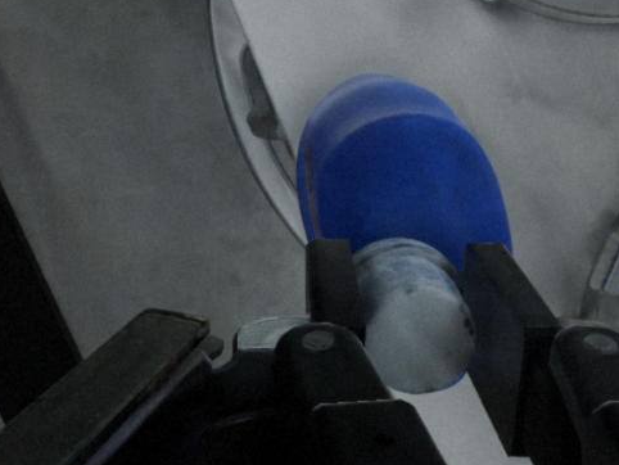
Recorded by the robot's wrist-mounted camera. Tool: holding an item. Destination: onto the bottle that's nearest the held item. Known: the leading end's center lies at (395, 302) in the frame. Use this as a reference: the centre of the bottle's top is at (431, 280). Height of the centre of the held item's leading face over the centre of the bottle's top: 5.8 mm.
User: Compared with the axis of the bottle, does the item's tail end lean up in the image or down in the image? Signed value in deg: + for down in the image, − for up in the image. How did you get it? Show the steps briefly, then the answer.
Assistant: Leading end at (395, 302)
20 mm back along its center line: (415, 333)
If it were straight, that would be at (406, 331)
The difference has a component of 1.7 px down in the image
At about 5.69 px/mm, that's 1.7 / 5.69 = 0.3 mm
Its tail end leans asin(0.3 / 20) = 1° that way, so its leading end points up in the image
Answer: +1
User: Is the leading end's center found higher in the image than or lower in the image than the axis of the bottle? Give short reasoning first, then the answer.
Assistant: Leading end at (395, 302), bottle at (431, 280)
Gap along the axis ≈ 5.8 mm
Pushed straight on, it lands at (392, 295)
Its miss has a component of 15.6 px down in the image
Scale that way ≈ 4.97 px/mm
Offset = 15.6 / 4.97 = 3.1 mm
Answer: lower
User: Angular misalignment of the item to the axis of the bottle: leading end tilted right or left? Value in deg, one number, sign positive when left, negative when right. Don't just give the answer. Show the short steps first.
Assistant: Leading end at (395, 302)
20 mm back along its center line: (415, 333)
If it were straight, that would be at (406, 331)
The difference has a component of 8.8 px right
At about 5.92 px/mm, that's 8.8 / 5.92 = 1.5 mm
Its tail end leans asin(1.5 / 20) = 4° that way, so its leading end points left
Answer: +4
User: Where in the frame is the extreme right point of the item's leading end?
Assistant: (461, 301)
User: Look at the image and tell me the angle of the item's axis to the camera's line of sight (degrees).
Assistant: 18
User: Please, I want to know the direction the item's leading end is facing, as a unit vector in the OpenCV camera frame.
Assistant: [-0.04, -0.21, 0.98]
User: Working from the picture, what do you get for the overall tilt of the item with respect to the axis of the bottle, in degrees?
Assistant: 4
